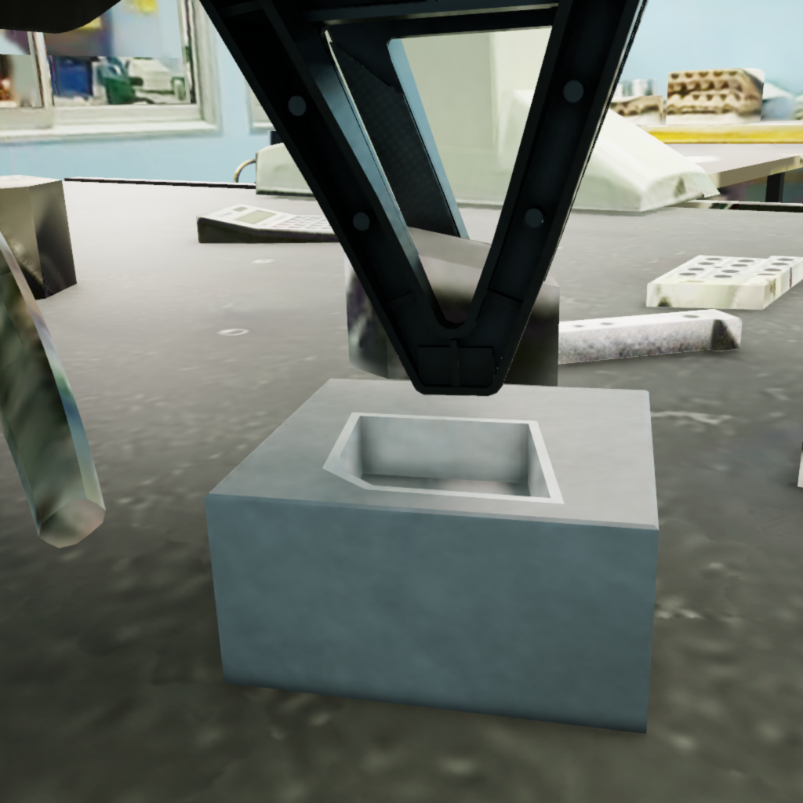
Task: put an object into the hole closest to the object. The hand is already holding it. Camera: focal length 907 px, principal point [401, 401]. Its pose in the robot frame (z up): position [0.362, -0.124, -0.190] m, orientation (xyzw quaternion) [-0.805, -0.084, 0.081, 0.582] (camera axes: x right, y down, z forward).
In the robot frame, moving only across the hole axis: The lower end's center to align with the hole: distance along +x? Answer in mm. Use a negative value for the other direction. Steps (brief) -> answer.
Move right ≈ -2.2 mm, along [0.98, 0.19, 0.00]
Move to the far side ≈ 0.2 mm, along [-0.19, 0.98, 0.00]
x: -2.2 × 0.98 + 0.2 × -0.19 = -2.2 mm
Answer: -2.2

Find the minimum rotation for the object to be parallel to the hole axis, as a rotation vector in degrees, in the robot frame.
[0, 0, 0]

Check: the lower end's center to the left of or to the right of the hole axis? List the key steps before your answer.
Lower end at [453, 355], hole at [443, 451]
Gap along the axis ≈ 18.8 mm
Pushed straight in, it lands at [454, 452]
Its miss has a component of 11.6 px right
Scale that way ≈ 5.32 px/mm
Offset = 11.6 / 5.32 = 2.2 mm
Answer: right

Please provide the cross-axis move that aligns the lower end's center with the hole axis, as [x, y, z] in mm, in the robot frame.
[-2.2, -0.2, 0.0]

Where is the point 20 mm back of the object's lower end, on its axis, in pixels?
[451, 244]

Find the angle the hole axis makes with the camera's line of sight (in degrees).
69°

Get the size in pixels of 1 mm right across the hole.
5.3

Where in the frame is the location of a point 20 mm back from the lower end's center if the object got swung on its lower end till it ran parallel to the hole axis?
[451, 244]

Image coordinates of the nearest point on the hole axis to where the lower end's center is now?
[441, 355]
